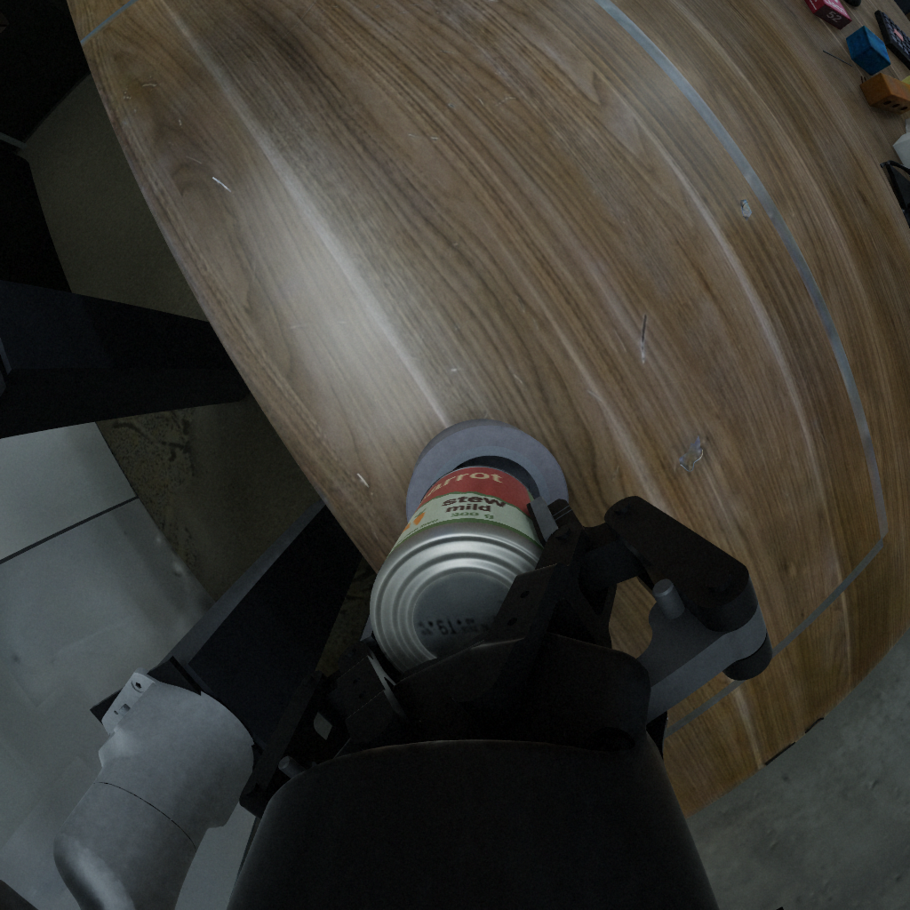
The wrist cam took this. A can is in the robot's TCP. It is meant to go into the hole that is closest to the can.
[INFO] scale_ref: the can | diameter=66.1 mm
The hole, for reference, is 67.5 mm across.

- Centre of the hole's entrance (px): (488, 508)
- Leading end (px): (478, 526)
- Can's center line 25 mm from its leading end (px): (476, 542)
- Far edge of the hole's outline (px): (503, 554)
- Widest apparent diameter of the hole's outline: 106 px
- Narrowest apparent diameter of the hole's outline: 101 px
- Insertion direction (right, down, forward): [-0.03, -0.16, 0.99]
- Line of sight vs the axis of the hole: 17°
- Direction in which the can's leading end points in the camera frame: [0.08, -0.15, 0.99]
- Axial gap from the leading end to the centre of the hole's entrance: 48 mm
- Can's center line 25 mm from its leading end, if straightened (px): (483, 543)
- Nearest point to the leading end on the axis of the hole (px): (498, 533)
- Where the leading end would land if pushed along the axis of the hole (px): (472, 502)
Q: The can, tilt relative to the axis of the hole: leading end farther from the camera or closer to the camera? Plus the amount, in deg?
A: 3° farther
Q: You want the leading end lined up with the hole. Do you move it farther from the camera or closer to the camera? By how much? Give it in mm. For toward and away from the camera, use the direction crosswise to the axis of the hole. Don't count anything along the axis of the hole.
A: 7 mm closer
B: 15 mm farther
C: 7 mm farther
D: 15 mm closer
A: C
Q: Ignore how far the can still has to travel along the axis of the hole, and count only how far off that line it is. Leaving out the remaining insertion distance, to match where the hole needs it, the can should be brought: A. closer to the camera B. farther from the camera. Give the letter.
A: B
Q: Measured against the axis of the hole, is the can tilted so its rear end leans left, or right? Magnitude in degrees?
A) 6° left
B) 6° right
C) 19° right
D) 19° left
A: A
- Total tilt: 7°
